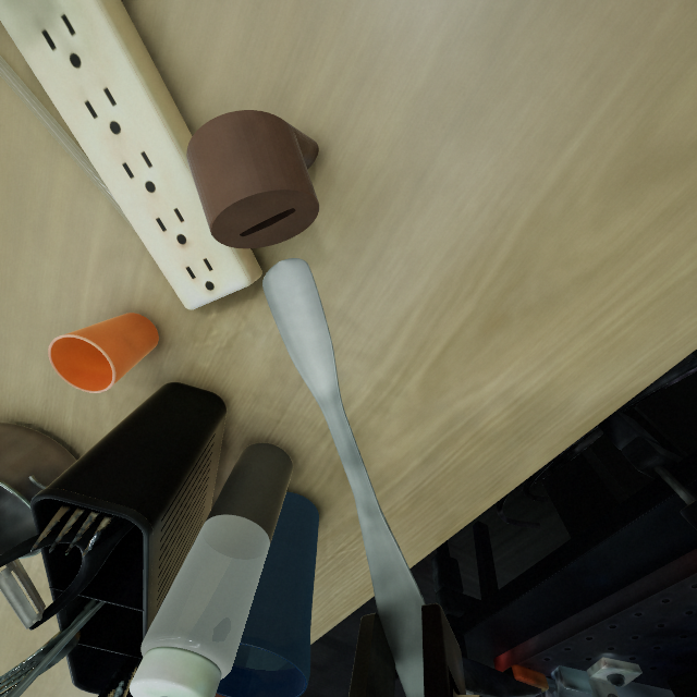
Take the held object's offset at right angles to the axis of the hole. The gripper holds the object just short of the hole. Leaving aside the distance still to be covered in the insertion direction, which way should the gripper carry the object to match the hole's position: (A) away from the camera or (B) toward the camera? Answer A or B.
B
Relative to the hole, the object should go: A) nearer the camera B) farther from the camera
A
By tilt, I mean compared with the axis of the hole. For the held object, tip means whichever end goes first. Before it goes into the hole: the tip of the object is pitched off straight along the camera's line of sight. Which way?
Away from the lens
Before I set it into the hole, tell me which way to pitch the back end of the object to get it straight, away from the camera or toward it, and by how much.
Away from the camera by 2°
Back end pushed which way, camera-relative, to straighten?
Away from the camera.
